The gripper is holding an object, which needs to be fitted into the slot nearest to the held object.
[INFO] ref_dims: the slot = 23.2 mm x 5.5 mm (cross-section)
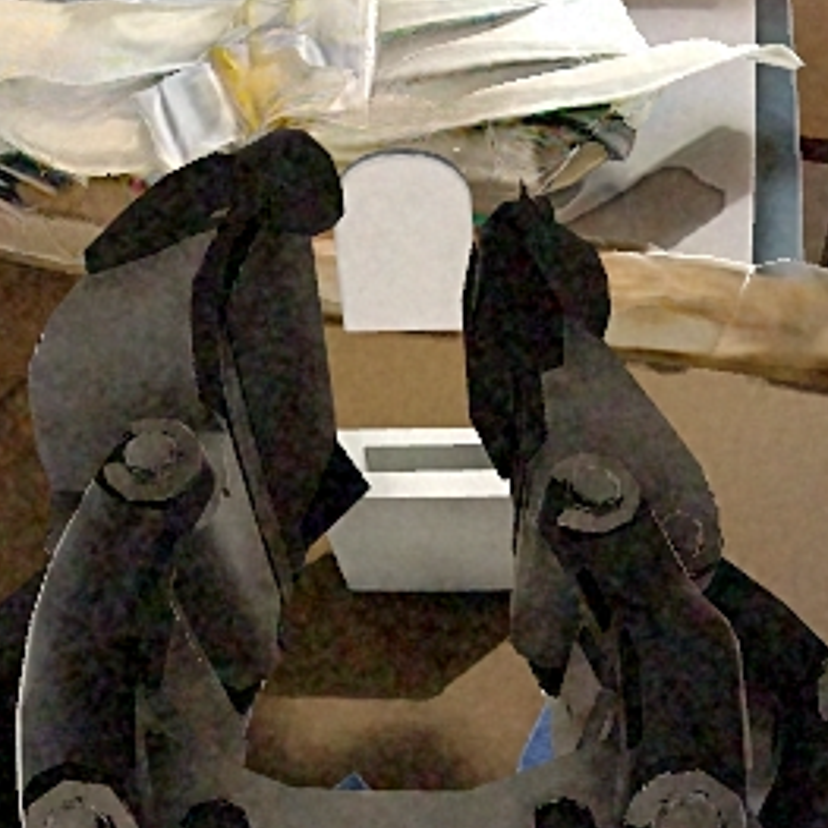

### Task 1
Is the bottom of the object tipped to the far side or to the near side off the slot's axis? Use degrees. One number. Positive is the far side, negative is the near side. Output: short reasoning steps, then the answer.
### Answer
If it were straight, the object would be seen about 42° from end-on
It's seen about 35° from end-on
Its upper end leans 42 - 35 = 7° to the near side, so its bottom points to the far side
So: +7

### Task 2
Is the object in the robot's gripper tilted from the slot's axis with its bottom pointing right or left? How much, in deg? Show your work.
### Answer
Bottom at (408, 326)
30 mm back along its center line: (401, 191)
If it were straight, that would be at (380, 176)
The difference has a component of 17.9 px right
At about 7.72 px/mm, that's 17.9 / 7.72 = 2.3 mm
Its upper end leans asin(2.3 / 30) = 4° that way, so its bottom points left
So: left, 4°

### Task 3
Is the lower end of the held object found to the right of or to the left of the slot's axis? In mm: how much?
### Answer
right, 1.0 mm

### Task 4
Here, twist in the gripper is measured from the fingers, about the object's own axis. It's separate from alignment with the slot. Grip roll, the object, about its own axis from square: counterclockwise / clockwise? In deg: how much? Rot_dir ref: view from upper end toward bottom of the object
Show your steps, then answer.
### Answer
Across its bottom, its midline runs from (345, 327) to (472, 325)
Square in the fingers, that would run from (345, 327) to (472, 325)
So it's rolled about 0°
So: 0°

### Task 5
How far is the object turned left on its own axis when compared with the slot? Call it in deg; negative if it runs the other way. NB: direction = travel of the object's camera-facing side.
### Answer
-4

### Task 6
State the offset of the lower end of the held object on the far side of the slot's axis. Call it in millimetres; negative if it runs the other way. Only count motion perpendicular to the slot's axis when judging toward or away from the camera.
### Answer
+5.7
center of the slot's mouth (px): (427, 458)
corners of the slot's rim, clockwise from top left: (362, 445), (495, 443), (495, 470), (359, 472)
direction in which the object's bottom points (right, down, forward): [-0.01, 0.61, 0.79]

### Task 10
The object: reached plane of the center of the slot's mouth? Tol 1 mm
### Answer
no
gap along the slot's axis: 27.9 mm
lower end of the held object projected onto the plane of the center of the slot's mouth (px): (428, 430)
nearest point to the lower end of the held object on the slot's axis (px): (407, 356)
